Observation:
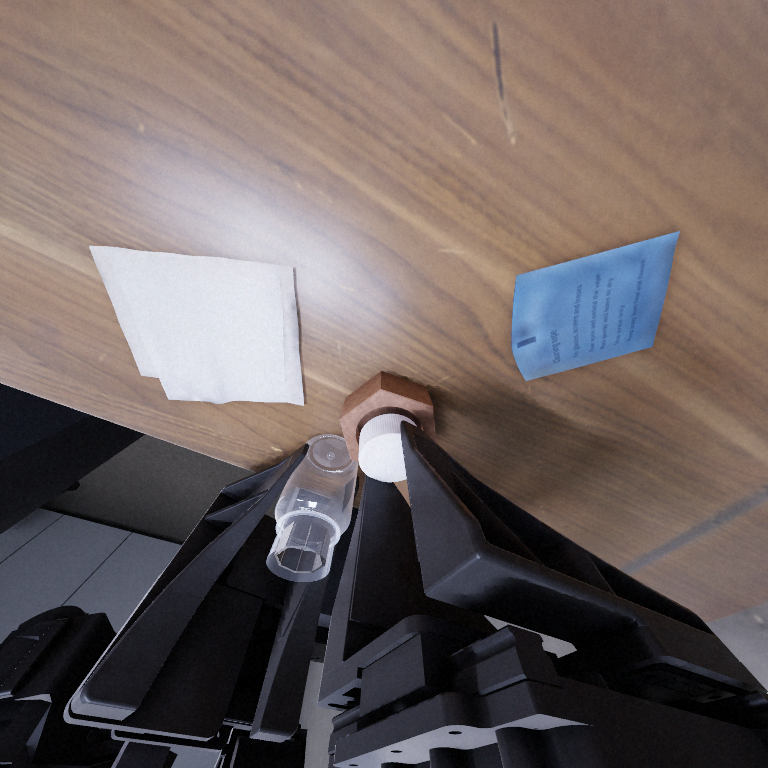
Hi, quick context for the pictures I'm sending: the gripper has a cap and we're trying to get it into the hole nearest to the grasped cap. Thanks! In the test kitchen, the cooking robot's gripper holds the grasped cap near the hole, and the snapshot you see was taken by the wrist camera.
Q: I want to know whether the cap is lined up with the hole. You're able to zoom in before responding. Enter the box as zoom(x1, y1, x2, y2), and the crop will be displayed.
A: zoom(320, 360, 450, 490)
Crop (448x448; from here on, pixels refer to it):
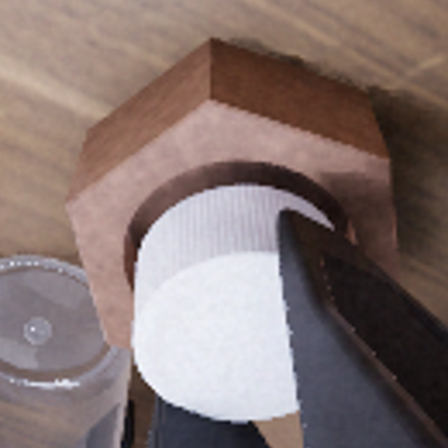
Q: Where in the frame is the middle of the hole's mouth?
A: [239, 259]
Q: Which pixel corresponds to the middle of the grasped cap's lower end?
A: [240, 269]
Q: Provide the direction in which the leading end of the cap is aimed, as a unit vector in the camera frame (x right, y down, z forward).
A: [-0.05, -0.47, 0.88]
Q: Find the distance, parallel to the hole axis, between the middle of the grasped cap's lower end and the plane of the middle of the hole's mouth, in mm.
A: 3 mm
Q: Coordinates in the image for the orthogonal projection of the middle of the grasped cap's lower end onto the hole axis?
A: [239, 269]
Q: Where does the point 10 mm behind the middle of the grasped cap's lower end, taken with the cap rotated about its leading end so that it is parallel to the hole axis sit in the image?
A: [241, 307]
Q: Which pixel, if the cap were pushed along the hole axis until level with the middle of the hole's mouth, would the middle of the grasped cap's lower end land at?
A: [239, 259]
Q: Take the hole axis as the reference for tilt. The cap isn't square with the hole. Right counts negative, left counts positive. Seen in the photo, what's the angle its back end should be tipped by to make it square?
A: 3°
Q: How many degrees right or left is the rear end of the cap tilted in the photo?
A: 3° right.
